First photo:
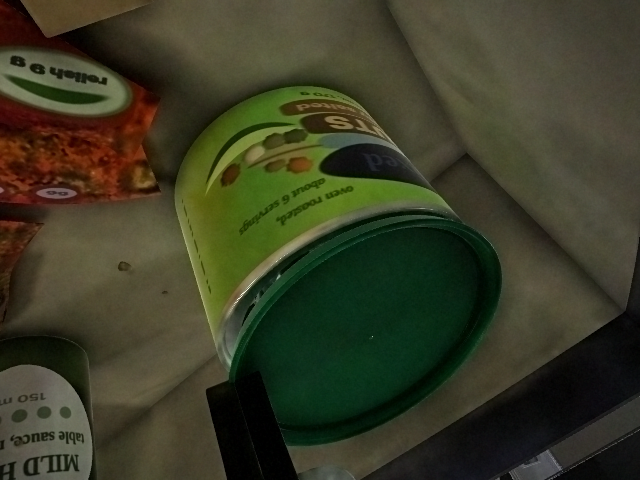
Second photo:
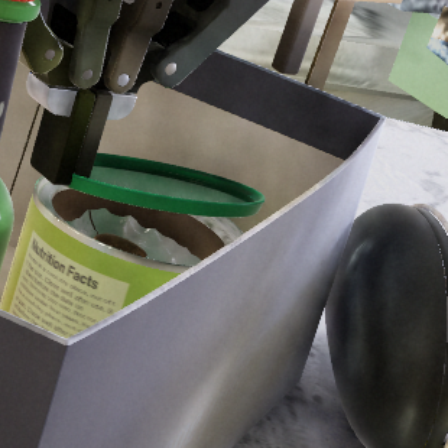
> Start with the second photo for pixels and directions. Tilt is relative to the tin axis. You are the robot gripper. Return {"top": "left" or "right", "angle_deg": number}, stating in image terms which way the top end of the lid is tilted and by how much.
{"top": "left", "angle_deg": 6.8}
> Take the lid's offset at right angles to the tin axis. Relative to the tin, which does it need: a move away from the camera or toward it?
toward
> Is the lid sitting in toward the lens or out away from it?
out
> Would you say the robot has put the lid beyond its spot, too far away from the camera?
Yes
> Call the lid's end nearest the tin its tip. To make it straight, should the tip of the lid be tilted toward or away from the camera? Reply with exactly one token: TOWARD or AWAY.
AWAY
